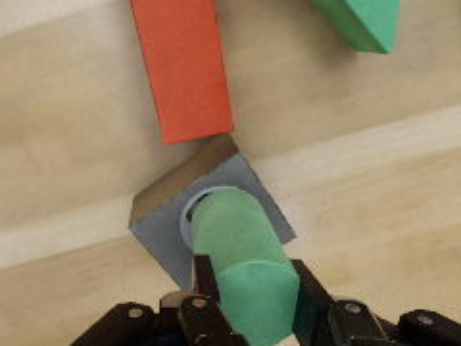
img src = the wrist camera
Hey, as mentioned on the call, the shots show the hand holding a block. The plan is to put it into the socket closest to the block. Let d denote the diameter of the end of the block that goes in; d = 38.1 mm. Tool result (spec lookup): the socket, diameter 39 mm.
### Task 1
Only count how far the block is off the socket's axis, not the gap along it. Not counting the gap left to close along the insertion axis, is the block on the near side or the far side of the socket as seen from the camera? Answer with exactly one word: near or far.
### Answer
near

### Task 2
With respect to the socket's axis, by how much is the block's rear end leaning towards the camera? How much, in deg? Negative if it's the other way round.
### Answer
0

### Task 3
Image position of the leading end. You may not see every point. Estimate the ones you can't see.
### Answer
[227, 222]

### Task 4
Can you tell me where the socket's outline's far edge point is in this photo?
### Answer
[230, 255]

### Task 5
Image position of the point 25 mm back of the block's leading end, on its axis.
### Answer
[234, 244]

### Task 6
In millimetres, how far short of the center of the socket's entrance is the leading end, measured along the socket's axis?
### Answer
3.5 mm

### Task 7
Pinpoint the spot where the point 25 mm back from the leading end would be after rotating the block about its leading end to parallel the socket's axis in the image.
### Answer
[234, 244]

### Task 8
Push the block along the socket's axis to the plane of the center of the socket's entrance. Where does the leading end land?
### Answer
[226, 219]
